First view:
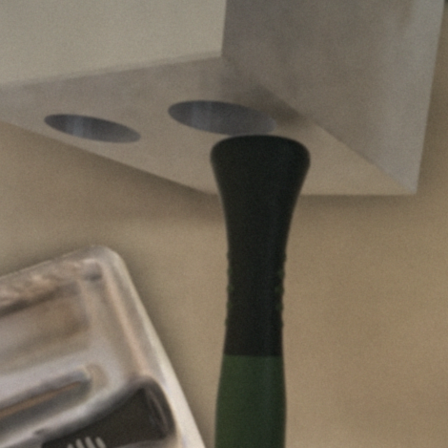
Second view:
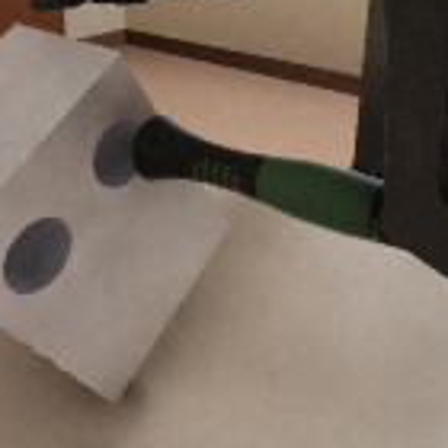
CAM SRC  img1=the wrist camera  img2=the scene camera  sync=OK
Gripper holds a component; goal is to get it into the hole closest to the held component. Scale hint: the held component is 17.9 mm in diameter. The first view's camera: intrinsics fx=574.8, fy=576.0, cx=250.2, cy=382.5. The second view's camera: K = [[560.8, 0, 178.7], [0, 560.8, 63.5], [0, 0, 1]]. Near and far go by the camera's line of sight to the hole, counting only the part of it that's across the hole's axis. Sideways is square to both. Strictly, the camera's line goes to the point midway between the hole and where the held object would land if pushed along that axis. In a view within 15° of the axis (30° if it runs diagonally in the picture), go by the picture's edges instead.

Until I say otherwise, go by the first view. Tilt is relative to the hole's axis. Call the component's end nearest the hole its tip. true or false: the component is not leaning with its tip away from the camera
false
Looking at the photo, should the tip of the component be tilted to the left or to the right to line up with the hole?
To the right.
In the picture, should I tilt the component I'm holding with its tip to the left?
No
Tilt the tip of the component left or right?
Right
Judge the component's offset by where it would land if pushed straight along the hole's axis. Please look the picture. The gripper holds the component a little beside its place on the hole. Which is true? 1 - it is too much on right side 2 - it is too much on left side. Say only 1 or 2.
1
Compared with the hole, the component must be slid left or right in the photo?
Left
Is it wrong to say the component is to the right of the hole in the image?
No
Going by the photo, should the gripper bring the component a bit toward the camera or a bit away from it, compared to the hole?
A bit away from the camera, 1 mm.
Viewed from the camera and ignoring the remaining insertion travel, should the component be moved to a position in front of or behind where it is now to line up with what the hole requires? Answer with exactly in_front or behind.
behind
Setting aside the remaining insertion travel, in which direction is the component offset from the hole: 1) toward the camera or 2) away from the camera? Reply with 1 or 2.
1
